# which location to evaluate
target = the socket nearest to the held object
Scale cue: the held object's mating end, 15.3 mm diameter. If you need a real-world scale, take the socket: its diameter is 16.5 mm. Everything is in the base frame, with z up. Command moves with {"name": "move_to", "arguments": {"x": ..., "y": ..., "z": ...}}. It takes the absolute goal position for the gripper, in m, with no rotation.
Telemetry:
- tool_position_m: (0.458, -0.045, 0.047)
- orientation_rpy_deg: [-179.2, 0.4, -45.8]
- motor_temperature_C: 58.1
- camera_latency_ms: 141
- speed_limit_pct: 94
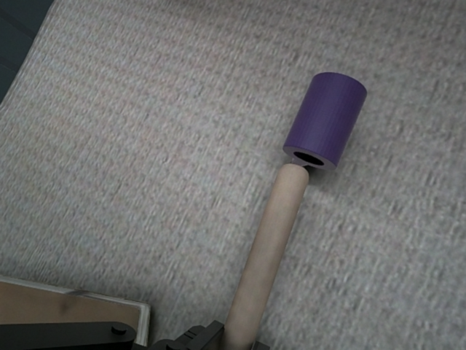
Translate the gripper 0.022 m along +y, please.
{"name": "move_to", "arguments": {"x": 0.458, "y": -0.023, "z": 0.047}}
